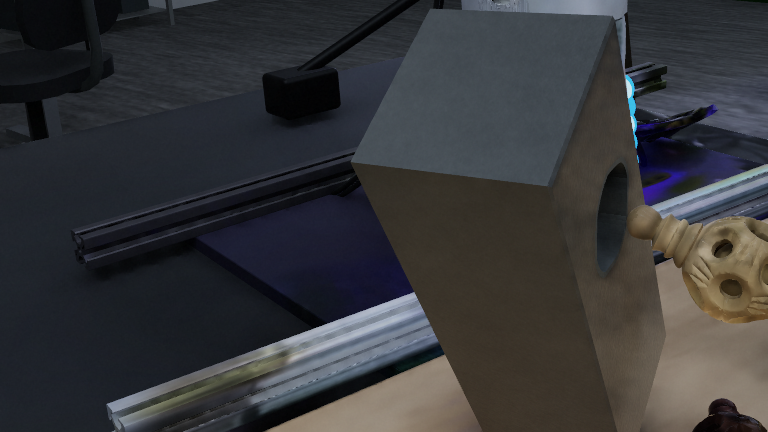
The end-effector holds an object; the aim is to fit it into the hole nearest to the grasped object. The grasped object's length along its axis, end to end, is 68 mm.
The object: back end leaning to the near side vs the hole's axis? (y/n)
no

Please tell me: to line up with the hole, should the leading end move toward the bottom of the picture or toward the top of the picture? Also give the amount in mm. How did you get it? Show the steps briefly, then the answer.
Leading end at (628, 215), hole at (612, 217)
Gap along the axis ≈ 2.8 mm
Pushed straight in, it lands at (616, 213)
Its miss has a component of 3.9 px toward the top of the picture
Scale that way ≈ 4.61 px/mm
Offset = 3.9 / 4.61 = 0.8 mm
=> down, 0.8 mm

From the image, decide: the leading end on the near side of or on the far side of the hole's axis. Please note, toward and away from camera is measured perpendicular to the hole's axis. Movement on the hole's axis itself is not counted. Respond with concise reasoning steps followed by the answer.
Leading end at (628, 215), hole at (612, 217)
Gap along the axis ≈ 2.8 mm
Pushed straight in, it lands at (616, 213)
Its miss has a component of 2.9 px to the far side
Scale that way ≈ 1.17 px/mm
Offset = 2.9 / 1.17 = 2.5 mm
=> far side

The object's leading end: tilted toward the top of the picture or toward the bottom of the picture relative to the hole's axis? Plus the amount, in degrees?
up, 19°

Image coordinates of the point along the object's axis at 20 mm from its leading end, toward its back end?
(715, 258)

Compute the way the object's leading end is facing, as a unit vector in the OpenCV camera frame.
[-0.85, -0.45, 0.28]
